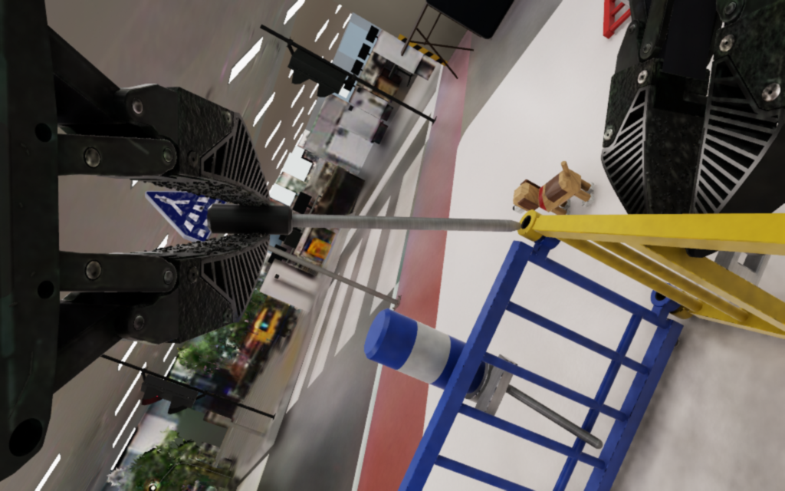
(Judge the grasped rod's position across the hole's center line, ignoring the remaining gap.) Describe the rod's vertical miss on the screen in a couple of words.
Too far down

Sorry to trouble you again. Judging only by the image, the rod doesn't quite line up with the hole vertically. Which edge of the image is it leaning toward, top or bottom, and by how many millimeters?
Bottom, 3.1 mm

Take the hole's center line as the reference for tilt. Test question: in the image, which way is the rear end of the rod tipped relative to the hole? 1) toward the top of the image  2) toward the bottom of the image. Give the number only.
2

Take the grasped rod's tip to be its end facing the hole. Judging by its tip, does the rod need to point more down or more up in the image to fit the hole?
down

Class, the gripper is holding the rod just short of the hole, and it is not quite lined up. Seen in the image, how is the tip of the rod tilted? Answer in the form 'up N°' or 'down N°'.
up 24°
